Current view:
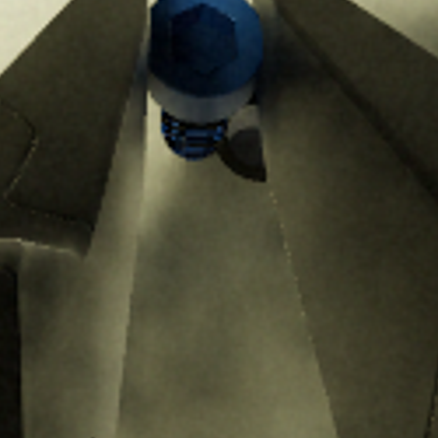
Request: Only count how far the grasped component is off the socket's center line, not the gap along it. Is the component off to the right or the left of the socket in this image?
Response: The left
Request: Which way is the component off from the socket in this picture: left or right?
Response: left
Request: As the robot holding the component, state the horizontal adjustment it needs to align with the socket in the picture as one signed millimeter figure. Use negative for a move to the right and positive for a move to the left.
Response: -8.5 mm
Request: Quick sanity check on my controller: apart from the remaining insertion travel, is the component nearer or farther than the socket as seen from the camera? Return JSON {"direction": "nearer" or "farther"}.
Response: {"direction": "nearer"}
